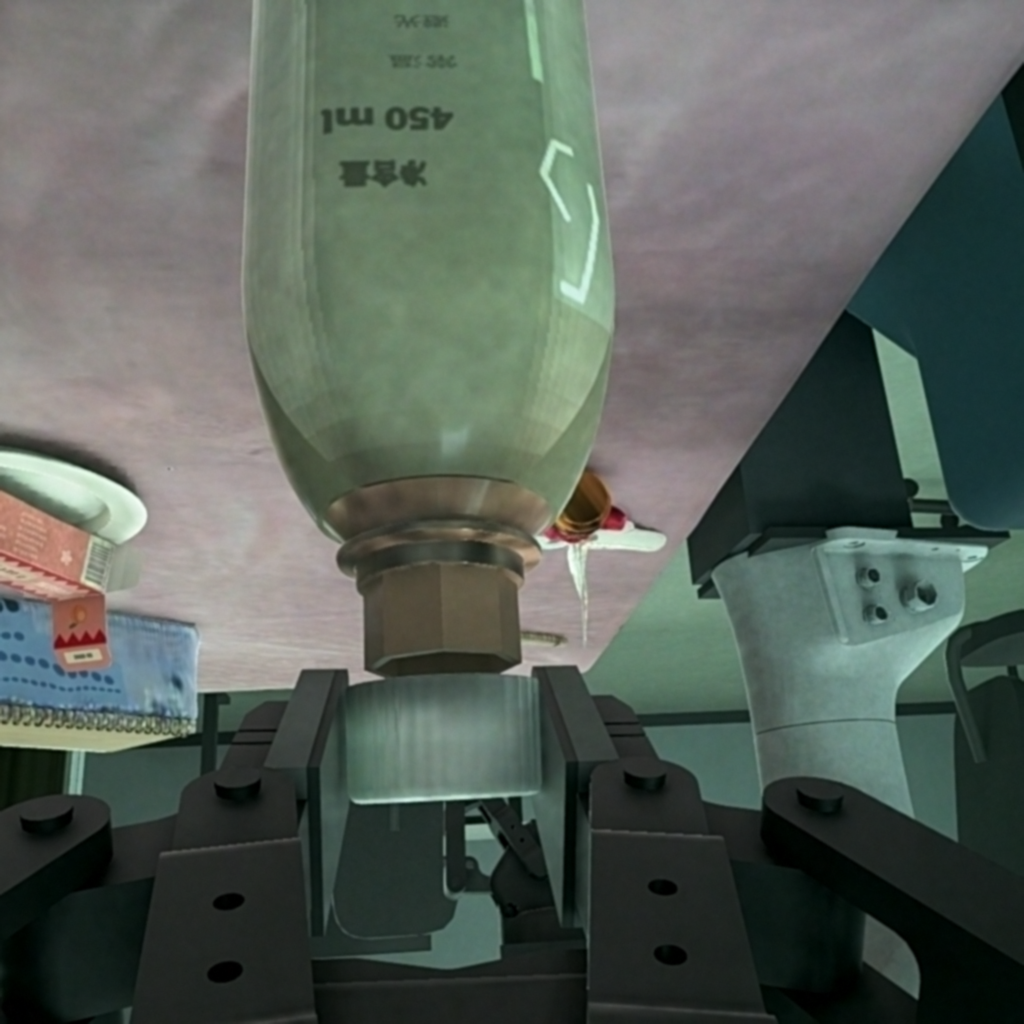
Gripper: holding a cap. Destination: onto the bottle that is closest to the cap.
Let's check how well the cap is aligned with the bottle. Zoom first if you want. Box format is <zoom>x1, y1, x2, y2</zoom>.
<zoom>310, 600, 610, 900</zoom>
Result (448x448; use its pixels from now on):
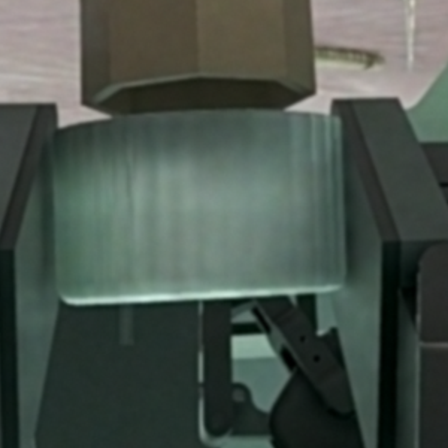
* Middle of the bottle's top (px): (200, 99)
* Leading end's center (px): (198, 126)
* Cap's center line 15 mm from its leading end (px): (203, 282)
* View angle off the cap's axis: 84°
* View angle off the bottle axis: 78°
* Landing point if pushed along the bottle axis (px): (197, 99)
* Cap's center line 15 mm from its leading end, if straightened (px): (203, 281)

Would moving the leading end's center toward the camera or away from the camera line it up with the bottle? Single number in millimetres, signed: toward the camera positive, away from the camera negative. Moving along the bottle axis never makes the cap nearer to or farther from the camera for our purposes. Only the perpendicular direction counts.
-0.1

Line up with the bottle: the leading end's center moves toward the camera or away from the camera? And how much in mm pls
Away, 0.1 mm

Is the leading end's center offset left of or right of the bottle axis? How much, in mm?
Left, 0.2 mm

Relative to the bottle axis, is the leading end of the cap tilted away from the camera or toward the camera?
Toward

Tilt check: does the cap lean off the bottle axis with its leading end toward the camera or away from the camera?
Toward
